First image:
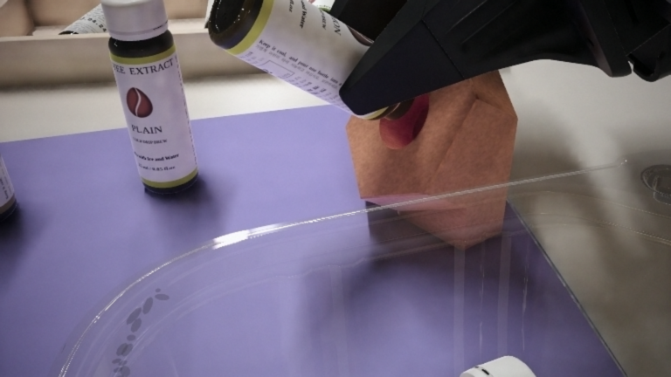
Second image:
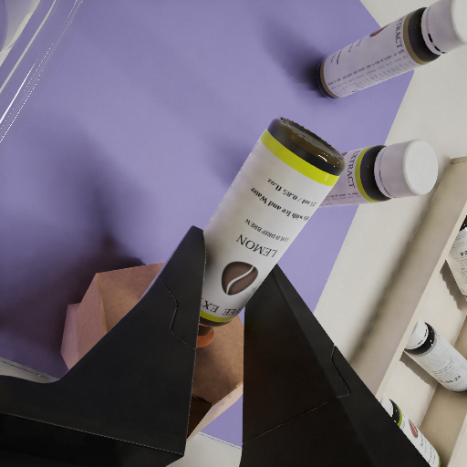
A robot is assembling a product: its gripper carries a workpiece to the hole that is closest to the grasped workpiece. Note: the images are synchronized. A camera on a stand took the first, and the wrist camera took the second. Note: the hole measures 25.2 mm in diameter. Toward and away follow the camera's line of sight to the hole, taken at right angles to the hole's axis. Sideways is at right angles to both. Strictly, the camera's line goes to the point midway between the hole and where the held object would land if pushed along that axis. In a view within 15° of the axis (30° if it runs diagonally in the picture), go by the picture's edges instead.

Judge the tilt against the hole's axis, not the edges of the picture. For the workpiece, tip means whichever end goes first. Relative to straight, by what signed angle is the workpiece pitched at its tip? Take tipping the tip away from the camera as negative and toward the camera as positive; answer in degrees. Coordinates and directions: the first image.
-3°

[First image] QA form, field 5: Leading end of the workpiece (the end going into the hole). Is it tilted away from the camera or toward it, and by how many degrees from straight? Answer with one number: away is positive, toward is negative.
3°

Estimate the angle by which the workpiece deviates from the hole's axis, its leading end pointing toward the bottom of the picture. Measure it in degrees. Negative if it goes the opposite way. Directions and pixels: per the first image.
4

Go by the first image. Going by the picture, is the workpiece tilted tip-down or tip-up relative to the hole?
tip-down

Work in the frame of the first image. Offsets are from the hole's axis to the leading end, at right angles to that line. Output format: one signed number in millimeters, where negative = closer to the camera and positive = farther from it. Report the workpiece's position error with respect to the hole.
-1

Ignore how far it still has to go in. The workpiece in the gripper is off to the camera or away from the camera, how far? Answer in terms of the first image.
To the camera, 1 mm.

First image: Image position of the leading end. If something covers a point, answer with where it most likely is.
(398, 98)

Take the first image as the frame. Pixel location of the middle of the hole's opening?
(403, 114)

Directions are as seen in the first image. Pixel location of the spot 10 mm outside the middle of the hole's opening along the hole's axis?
(381, 105)

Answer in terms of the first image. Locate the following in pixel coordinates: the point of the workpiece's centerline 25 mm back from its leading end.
(345, 69)

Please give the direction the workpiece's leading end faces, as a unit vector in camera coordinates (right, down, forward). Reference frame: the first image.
[0.73, 0.29, 0.62]

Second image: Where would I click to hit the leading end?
(192, 316)

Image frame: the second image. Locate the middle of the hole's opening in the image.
(182, 320)

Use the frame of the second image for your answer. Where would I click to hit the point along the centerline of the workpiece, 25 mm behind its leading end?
(228, 262)

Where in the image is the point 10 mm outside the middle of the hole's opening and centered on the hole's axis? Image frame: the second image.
(196, 299)

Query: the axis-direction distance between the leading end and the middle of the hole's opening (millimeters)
6

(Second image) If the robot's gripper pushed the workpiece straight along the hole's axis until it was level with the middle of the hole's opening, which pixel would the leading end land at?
(184, 329)

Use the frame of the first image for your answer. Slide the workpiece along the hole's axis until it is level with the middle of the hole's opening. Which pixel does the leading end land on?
(410, 103)

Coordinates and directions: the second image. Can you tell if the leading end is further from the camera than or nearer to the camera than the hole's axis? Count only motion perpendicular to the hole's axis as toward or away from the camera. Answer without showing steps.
Nearer
